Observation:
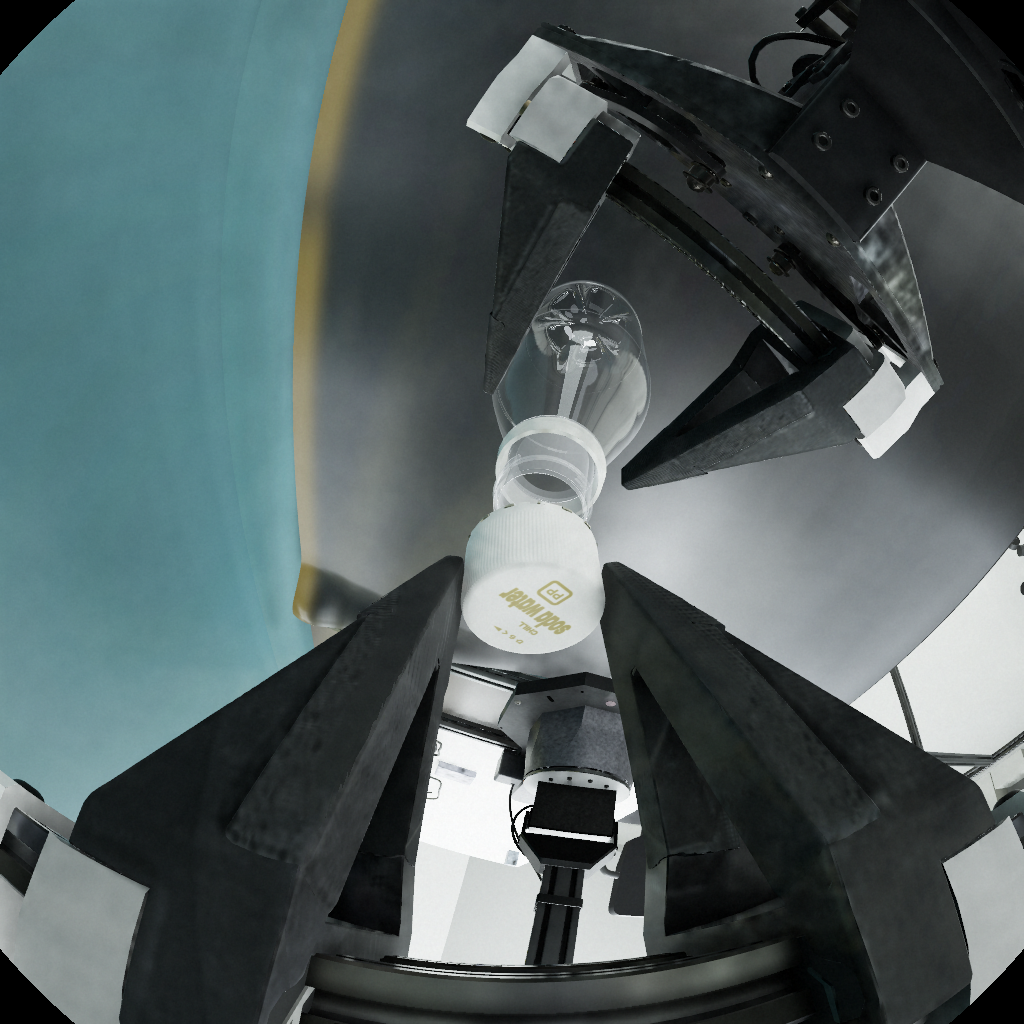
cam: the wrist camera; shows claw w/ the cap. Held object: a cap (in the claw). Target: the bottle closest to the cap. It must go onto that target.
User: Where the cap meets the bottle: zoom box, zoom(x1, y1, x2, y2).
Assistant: zoom(400, 450, 620, 670)
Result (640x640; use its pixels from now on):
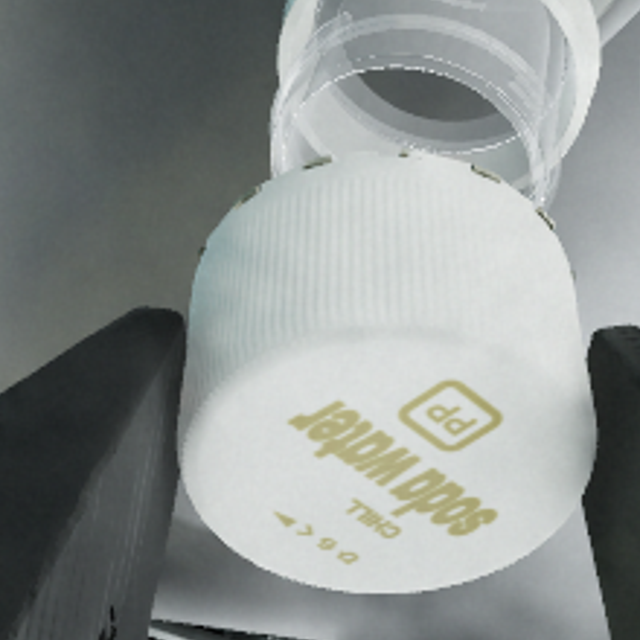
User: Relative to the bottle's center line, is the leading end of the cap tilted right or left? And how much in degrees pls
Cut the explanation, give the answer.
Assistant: 11° left
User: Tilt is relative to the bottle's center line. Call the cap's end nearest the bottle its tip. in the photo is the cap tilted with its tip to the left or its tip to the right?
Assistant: left
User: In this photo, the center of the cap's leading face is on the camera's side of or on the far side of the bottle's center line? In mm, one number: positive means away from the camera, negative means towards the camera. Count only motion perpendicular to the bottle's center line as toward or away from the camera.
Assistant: 2.3
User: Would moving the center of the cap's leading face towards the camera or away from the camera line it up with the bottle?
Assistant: Towards
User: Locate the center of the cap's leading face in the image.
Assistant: (382, 303)
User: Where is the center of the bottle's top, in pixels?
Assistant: (406, 175)
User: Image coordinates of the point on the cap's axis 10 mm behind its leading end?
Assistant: (385, 393)
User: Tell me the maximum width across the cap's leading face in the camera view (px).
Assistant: 382
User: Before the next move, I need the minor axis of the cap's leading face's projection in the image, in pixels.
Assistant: 286
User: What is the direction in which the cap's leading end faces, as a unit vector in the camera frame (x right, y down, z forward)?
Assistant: [0.01, -0.60, 0.80]
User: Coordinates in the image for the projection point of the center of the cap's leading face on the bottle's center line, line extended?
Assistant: (379, 280)
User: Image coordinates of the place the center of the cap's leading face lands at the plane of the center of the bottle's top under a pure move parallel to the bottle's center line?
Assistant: (409, 198)
